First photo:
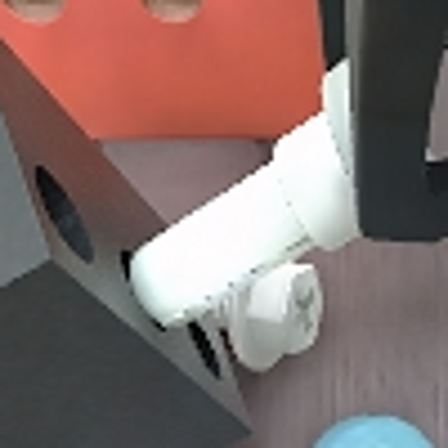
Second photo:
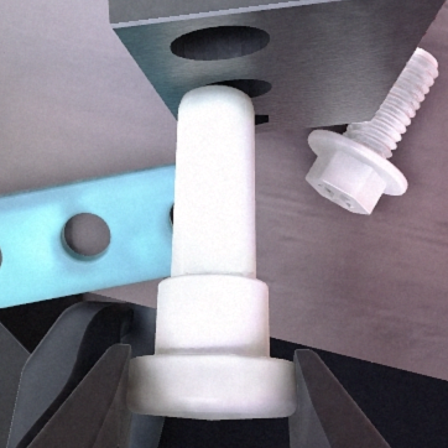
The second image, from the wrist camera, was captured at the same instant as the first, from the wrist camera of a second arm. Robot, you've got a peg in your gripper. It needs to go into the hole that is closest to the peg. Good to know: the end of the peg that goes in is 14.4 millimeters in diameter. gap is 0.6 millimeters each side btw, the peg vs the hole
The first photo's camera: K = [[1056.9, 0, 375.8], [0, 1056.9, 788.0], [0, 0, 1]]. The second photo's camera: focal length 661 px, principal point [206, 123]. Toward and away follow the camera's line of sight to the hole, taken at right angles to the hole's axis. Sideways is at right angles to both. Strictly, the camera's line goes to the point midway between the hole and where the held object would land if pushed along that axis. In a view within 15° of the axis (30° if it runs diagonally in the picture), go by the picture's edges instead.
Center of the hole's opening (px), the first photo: [144, 290]
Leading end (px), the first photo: [150, 294]
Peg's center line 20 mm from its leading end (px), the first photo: [233, 242]
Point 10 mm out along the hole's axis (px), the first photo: [189, 266]
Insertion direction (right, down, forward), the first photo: [-0.91, 0.34, 0.25]
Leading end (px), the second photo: [216, 97]
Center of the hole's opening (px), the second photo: [232, 90]
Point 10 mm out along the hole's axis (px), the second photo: [237, 140]
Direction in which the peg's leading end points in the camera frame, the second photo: [0.02, -0.91, 0.42]
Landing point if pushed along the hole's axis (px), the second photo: [215, 89]
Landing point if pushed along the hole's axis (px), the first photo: [142, 298]

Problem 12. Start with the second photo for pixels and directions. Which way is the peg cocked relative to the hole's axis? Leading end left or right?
Right

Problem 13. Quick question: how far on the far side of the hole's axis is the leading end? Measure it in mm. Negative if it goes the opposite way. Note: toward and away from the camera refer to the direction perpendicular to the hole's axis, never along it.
-2.6

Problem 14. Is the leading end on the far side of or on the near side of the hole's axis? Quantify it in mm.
2.6 mm to the near side

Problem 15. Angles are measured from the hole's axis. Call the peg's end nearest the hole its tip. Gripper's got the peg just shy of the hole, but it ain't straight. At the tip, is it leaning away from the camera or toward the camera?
Away

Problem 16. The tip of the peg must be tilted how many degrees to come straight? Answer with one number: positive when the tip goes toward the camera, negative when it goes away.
+13°

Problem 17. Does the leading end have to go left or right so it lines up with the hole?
Right

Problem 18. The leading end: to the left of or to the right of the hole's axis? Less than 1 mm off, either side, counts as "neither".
Left

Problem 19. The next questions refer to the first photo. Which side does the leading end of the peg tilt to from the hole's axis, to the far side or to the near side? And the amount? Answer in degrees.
13° to the far side

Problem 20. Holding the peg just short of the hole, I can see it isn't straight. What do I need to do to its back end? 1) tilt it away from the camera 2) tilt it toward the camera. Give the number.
1
